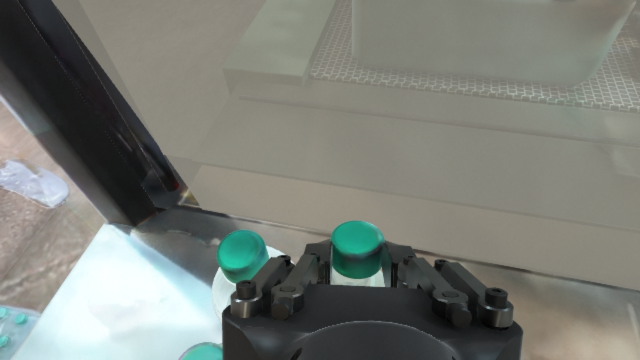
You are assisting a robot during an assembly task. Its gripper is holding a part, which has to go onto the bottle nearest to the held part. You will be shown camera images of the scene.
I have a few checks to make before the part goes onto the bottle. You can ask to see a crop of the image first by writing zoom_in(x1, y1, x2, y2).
zoom_in(320, 220, 420, 320)
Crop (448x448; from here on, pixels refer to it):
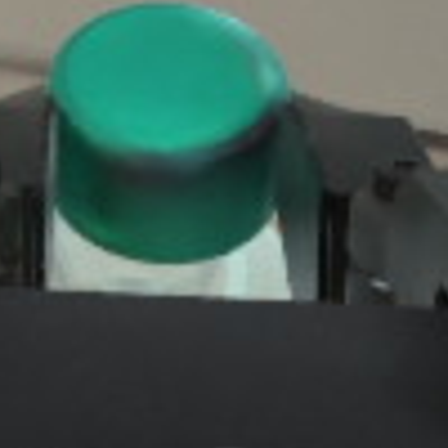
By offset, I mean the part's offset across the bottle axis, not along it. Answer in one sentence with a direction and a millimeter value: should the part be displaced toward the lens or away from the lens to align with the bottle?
It should be displaced 2 mm toward the lens.
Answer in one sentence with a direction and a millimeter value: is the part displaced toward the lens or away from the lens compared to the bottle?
It is displaced 2 mm away from the lens.
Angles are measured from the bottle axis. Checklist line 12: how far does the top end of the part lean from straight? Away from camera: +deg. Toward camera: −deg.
15.2°
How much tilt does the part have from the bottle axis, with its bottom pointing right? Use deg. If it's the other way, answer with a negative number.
-1.3
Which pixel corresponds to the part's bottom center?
(162, 174)
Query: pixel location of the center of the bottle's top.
(131, 209)
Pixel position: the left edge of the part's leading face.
(44, 167)
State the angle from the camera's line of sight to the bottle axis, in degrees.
27.0°
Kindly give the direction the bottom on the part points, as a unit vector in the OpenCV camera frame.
[0.01, 0.81, 0.58]
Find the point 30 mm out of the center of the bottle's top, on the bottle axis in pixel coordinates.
(132, 92)
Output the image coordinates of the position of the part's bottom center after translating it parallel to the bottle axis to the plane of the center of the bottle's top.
(161, 196)
